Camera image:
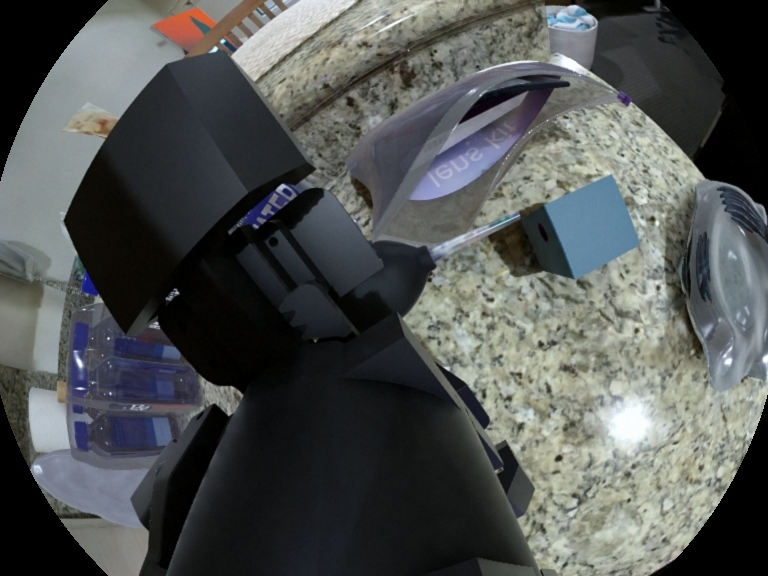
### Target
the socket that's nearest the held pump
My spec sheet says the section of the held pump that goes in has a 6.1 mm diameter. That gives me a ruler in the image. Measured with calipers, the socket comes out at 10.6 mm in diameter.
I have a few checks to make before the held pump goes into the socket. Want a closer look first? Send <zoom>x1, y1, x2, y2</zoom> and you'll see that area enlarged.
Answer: <zoom>490, 160, 590, 260</zoom>
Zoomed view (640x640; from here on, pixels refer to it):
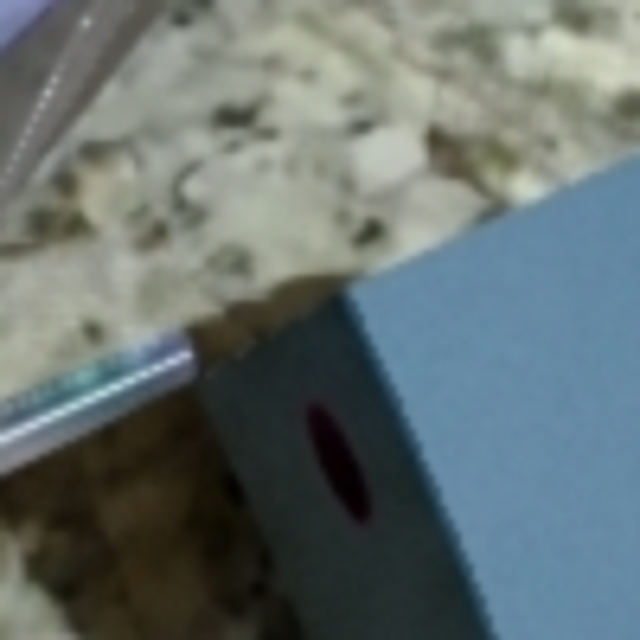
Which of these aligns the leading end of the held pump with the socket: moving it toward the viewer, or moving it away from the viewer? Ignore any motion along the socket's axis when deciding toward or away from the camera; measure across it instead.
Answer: Toward
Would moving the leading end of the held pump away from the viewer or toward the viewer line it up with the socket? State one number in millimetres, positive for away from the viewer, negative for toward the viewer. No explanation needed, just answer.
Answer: -4.6
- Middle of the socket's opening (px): (338, 464)
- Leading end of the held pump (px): (194, 348)
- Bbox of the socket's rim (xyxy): [307, 404, 369, 523]
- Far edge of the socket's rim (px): (322, 468)
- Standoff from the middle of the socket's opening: 6.3 mm
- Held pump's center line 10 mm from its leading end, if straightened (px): (94, 394)
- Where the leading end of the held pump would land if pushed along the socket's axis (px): (255, 319)
